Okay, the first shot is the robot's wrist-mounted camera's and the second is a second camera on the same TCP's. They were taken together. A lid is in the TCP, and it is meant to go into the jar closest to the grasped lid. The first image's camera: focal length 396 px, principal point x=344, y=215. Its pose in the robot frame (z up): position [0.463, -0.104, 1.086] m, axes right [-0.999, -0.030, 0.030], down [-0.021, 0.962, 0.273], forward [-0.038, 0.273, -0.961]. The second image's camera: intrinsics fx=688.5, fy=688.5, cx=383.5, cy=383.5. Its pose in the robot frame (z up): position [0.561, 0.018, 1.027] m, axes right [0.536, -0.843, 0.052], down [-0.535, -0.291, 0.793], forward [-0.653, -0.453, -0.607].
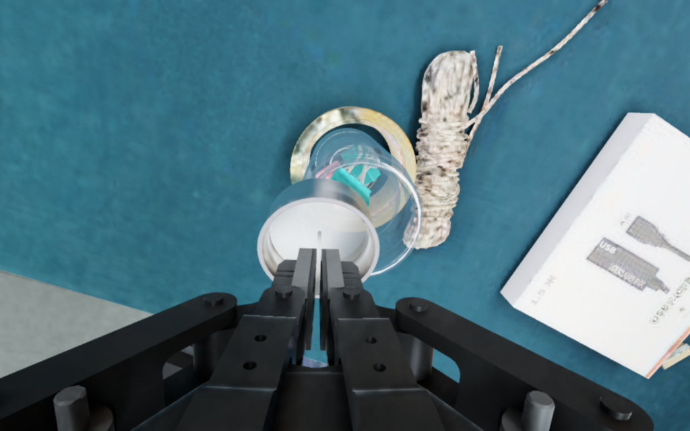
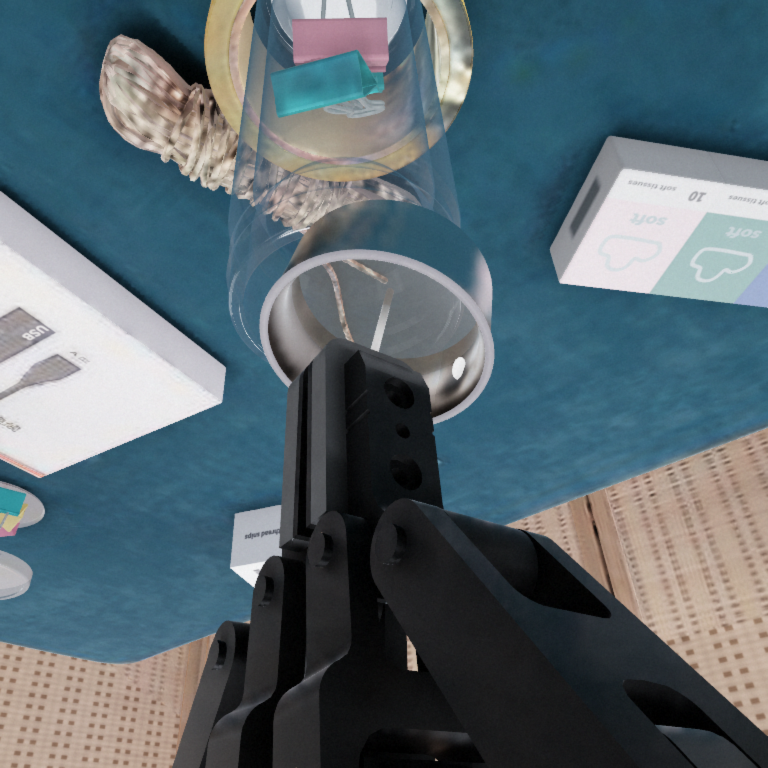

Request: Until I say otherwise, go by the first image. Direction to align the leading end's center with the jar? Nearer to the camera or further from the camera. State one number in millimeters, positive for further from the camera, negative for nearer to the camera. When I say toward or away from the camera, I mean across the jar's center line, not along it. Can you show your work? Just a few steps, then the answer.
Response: The first image: leading end at x=319, y=224, jar at x=360, y=220
The second image: leading end at x=390, y=289, jar at x=347, y=313
Let g be the gap along the axis, d the offset away from the first image's camera, and s the offset to the right in the first image
s ≈ -19.4 mm
In the first image it looks -2.6 mm out along the axis: 0.29 g + 0.94 d + 0.16 s = -2.6
In the second image it looks -5.4 mm out along the axis: 0.73 g - 0.3 d + 0.62 s = -5.4
Solving: g = 8.3 mm, d = -2.0 mm
=> 2.0

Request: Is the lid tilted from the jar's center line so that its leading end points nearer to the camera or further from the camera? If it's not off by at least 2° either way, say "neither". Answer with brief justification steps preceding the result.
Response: Leading end at x=319, y=224
30 mm back along its center line: x=318, y=264
If it were straight, that would be at x=317, y=247
The difference has a component of 17.8 px further from the camera
At about 2.38 px/mm, that's 17.8 / 2.38 = 7.5 mm
Its back end leans asin(7.5 / 30) = 14° that way, so its leading end points nearer to the camera
=> Nearer
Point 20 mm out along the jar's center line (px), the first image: x=363, y=233
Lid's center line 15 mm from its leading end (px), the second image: x=379, y=330
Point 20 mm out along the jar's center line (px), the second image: x=349, y=373
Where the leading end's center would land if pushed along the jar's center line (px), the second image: x=388, y=265
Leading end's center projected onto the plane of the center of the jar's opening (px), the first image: x=320, y=219

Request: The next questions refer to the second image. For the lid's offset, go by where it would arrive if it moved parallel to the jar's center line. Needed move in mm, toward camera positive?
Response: -16.1 mm

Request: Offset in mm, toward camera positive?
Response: 16.1 mm

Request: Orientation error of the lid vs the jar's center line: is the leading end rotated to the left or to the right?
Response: Right

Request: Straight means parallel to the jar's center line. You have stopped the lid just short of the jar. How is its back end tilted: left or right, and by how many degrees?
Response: Left, 12°
